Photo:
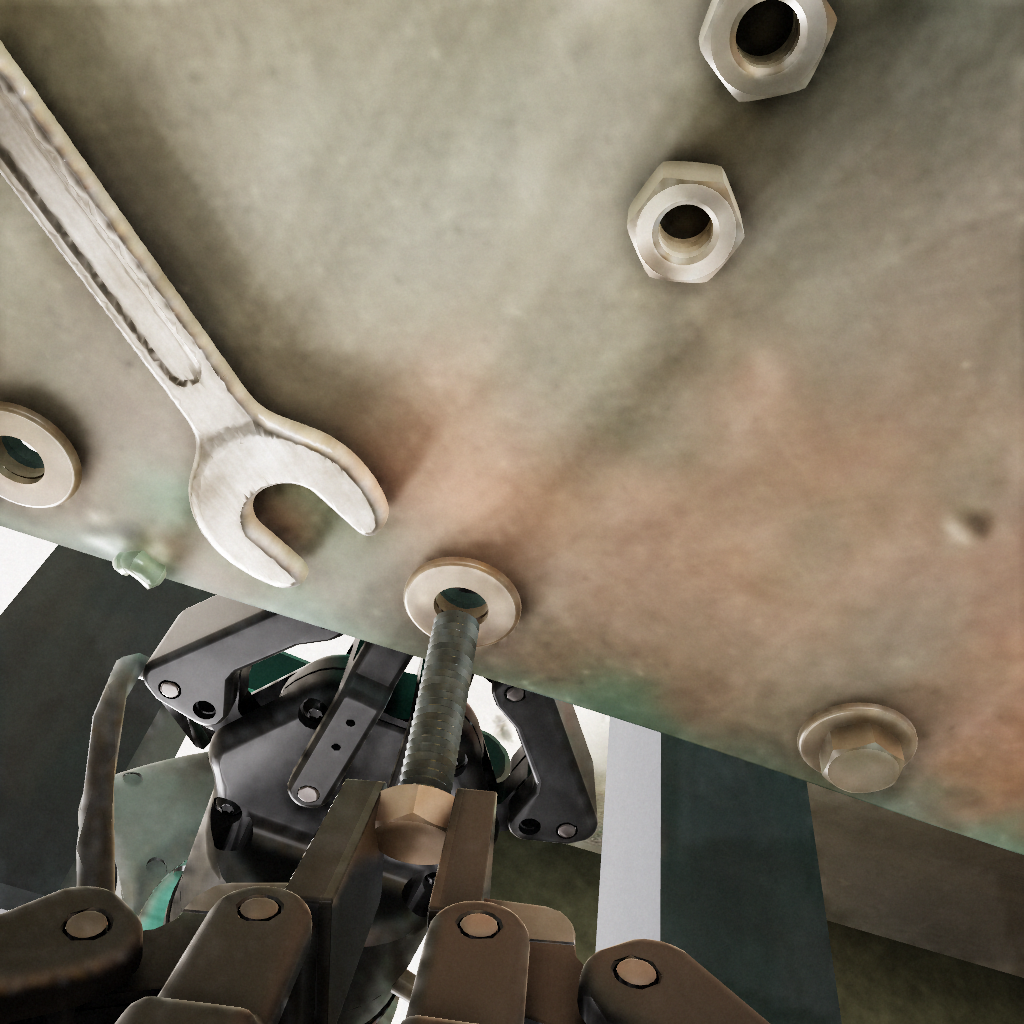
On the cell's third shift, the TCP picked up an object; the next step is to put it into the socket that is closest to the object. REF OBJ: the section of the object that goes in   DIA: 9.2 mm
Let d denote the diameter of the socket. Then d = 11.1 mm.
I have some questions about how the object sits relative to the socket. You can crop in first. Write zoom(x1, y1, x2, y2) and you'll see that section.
zoom(310, 530, 590, 810)
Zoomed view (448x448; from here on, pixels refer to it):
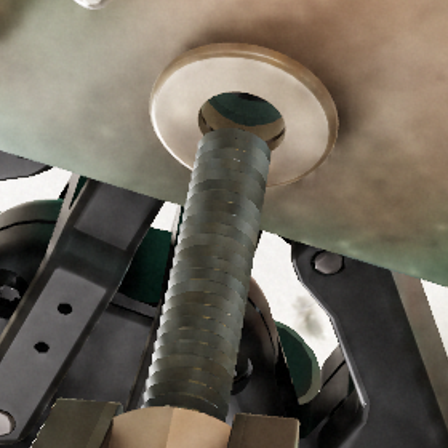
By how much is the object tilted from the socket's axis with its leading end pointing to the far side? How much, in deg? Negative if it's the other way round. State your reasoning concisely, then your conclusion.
If it were straight, the object would be seen about 45° from end-on
It's seen about 50° from end-on
Its tail end leans 50 - 45 = 5° to the far side, so its leading end points to the near side
Final answer: -5
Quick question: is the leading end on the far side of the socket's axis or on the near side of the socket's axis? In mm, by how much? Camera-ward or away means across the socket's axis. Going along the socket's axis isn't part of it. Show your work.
Leading end at [235, 148], socket at [241, 123]
Gap along the axis ≈ 5.1 mm
Pushed straight in, it lands at [242, 119]
Its miss has a component of 4.0 px to the near side
Scale that way ≈ 5.8 px/mm
Offset = 4.0 / 5.8 = 0.7 mm
Final answer: 0.7 mm to the near side
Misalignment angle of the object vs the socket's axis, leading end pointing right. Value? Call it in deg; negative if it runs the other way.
-3
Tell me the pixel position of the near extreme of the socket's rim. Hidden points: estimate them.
[250, 91]
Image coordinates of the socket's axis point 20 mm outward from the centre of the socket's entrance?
[211, 241]
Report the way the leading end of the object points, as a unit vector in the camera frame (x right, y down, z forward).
[0.10, -0.67, 0.73]
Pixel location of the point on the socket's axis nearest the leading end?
[234, 151]
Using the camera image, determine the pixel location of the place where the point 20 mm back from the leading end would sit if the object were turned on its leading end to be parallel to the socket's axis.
[203, 271]
